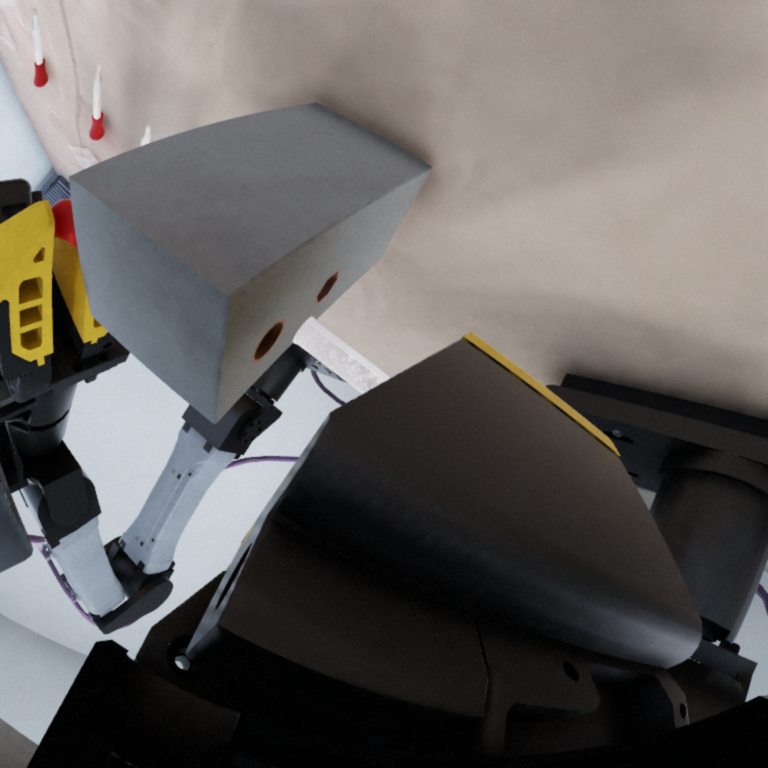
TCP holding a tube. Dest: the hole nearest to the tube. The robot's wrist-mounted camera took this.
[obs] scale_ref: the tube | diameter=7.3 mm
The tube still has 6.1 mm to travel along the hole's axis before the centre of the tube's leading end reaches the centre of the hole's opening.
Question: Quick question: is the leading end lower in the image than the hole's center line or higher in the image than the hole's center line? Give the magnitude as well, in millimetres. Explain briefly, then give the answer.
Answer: Leading end at [302, 329], hole at [268, 341]
Gap along the axis ≈ 6.1 mm
Pushed straight in, it lands at [281, 314]
Its miss has a component of 29.3 px up in the image
Scale that way ≈ 4.28 px/mm
Offset = 29.3 / 4.28 = 6.8 mm
Final answer: 6.8 mm higher
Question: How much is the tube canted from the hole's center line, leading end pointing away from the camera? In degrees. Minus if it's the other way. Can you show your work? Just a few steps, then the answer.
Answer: If it were straight, the tube would be seen about 78° from end-on
It's seen about 79° from end-on
Its tail end leans 79 - 78 = 1° farther from the camera, so its leading end points closer to the camera
Final answer: -1
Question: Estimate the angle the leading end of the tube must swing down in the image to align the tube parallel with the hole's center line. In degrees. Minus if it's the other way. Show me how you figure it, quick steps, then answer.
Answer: Leading end at [302, 329]
20 mm back along its center line: [372, 382]
If it were straight, that would be at [374, 380]
The difference has a component of 2.7 px down in the image
At about 4.46 px/mm, that's 2.7 / 4.46 = 0.6 mm
Its tail end leans asin(0.6 / 20) = 2° that way, so its leading end points up in the image
Final answer: 2
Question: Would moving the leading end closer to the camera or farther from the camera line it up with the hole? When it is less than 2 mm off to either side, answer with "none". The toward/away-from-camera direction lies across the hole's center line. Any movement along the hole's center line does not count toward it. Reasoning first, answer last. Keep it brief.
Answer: Leading end at [302, 329], hole at [268, 341]
Gap along the axis ≈ 6.1 mm
Pushed straight in, it lands at [281, 314]
Its miss has a component of 4.9 px closer to the camera
Scale that way ≈ 1.13 px/mm
Offset = 4.9 / 1.13 = 4.3 mm
Final answer: Farther
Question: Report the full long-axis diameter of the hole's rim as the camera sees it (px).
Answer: 46
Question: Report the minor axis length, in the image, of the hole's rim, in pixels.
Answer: 12
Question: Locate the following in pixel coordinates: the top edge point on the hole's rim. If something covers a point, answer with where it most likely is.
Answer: [282, 322]
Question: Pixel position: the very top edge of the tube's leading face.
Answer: [312, 316]
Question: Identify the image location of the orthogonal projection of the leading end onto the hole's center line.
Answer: [288, 355]
